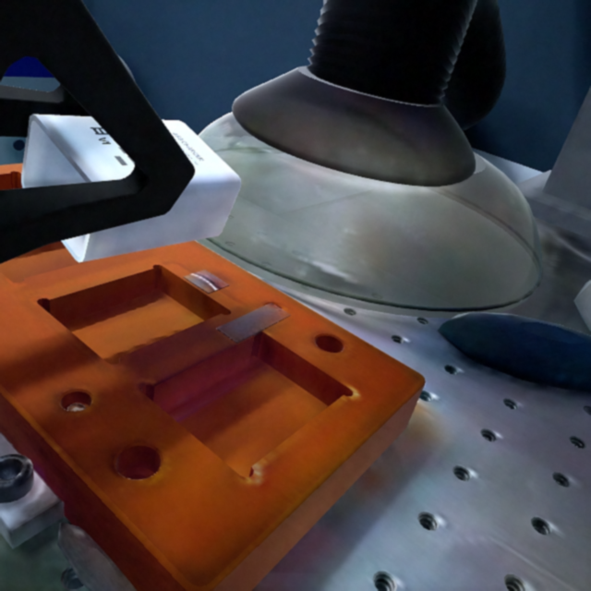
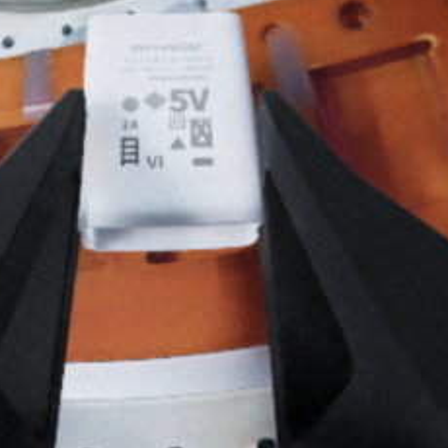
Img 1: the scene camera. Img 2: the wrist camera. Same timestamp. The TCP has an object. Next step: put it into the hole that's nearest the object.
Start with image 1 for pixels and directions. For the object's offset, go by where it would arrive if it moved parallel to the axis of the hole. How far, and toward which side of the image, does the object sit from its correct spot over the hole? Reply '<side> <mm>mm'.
left 5mm
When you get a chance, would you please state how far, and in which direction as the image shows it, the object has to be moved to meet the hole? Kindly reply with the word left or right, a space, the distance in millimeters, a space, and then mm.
right 5 mm
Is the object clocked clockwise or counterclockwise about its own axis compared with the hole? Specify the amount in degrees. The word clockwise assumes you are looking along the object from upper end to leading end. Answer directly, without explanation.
Clockwise, 4°
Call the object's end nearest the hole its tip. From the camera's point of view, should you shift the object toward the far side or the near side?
The near side
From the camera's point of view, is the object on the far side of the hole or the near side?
The far side
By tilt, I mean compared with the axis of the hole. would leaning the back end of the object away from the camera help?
yes
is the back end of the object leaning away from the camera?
no
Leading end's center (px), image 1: (127,215)
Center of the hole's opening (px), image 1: (138,306)
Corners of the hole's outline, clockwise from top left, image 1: (33,300), (159,263), (233,312), (110,366)
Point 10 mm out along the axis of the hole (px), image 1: (140,279)
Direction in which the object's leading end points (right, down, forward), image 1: [-0.40, 0.71, 0.58]
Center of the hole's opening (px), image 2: (207,171)
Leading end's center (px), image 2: (166,151)
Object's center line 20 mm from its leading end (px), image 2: (168,115)
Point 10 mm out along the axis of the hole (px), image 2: (201,161)
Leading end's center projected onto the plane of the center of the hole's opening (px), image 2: (193,183)
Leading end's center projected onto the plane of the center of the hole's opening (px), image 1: (123,302)
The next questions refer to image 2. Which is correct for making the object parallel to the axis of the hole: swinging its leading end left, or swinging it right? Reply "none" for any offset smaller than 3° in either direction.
Right
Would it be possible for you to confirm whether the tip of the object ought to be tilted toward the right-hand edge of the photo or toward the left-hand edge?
It ought to be tilted toward the right-hand edge.
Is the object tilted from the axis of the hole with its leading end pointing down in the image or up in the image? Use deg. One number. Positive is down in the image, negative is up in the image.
+2
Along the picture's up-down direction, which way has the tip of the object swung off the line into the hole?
Downward
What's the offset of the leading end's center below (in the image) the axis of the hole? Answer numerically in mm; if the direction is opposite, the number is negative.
+3
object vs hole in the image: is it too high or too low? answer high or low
low
